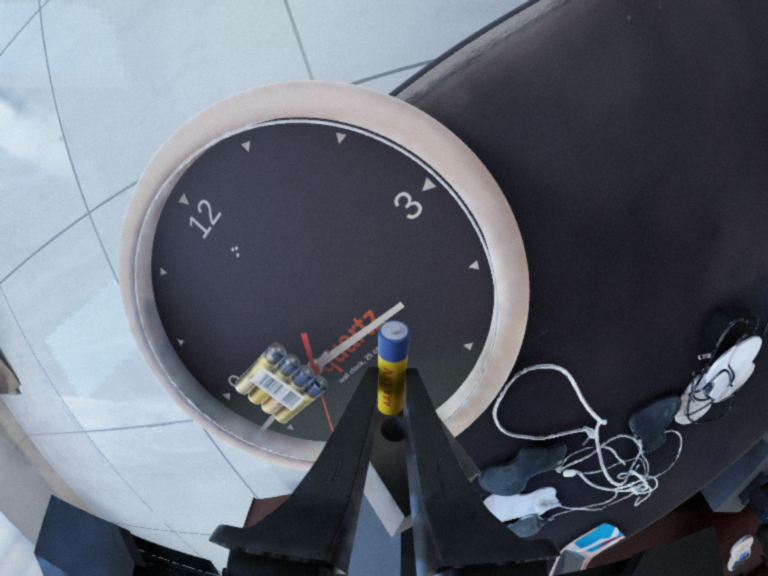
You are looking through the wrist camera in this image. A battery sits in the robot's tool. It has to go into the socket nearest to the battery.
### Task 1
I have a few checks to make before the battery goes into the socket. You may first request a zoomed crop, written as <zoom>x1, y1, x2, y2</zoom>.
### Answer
<zoom>360, 360, 490, 490</zoom>
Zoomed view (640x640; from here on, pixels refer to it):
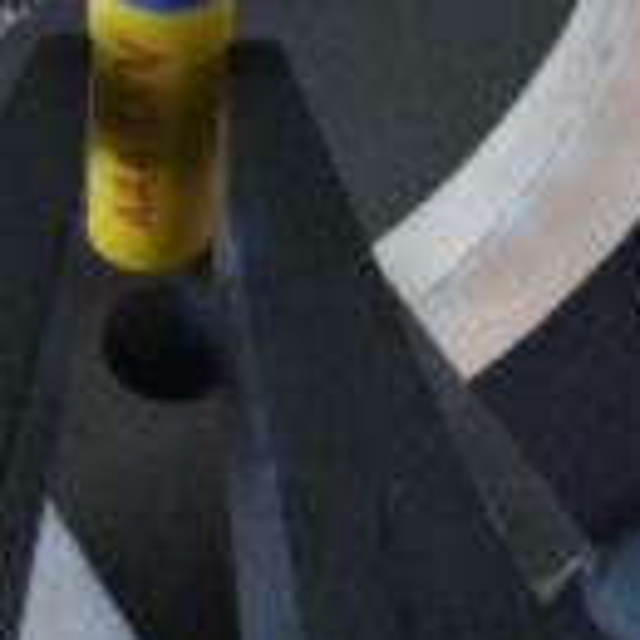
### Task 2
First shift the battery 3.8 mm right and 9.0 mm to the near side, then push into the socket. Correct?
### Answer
No. Tilt the battery's rear end 4° right and 3° to the near side, pivoting on its leading end. Then make that move, and push it straight in.
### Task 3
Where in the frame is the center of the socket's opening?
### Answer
(170, 342)
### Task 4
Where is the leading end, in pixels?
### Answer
(149, 224)
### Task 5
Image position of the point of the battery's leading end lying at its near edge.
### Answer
(137, 275)
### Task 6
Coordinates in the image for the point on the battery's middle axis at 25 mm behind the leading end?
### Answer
(159, 32)
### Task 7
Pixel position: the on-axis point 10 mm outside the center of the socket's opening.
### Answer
(184, 285)
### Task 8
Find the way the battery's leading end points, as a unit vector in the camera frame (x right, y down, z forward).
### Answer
[-0.02, 0.79, 0.61]
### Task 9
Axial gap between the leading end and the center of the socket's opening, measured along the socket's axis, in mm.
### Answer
2.7 mm
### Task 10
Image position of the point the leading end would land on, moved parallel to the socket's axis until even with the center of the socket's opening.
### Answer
(145, 240)
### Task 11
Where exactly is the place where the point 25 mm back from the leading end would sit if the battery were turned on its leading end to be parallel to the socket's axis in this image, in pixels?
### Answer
(182, 52)
